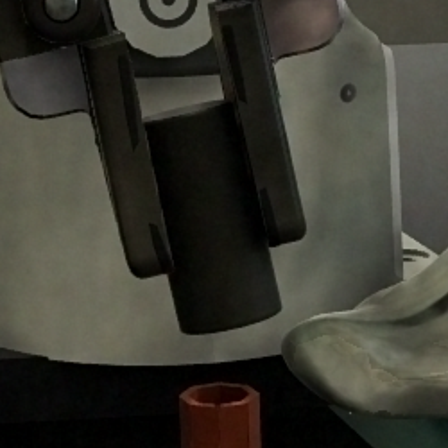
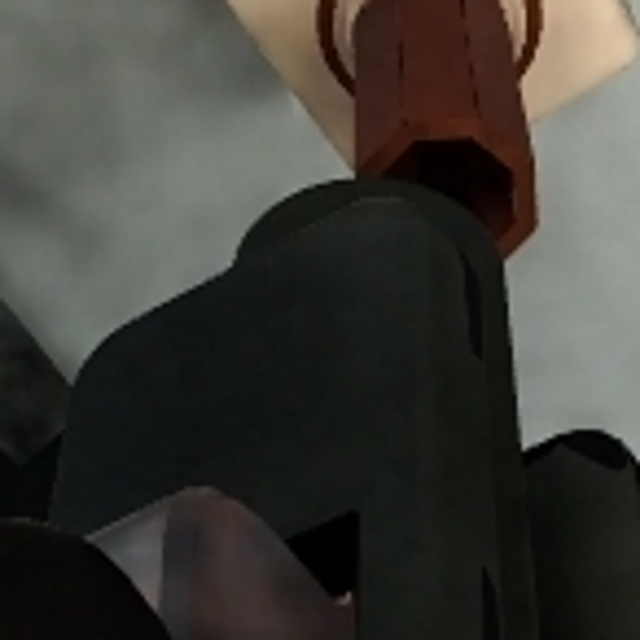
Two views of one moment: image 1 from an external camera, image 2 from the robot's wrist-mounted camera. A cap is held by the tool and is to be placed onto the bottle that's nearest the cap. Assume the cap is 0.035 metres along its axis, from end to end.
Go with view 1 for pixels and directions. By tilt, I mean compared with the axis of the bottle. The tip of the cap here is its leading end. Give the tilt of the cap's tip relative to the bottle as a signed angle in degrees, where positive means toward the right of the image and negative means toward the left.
+11°

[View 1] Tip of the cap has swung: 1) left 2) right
2

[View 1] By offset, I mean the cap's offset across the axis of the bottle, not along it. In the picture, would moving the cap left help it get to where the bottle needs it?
Yes

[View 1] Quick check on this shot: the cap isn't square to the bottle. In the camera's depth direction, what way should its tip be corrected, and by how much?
Away from the camera, 6°

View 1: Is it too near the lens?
No

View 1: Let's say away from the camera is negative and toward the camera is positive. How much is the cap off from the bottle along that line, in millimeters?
-4.7 mm

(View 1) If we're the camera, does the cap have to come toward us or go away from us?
toward us
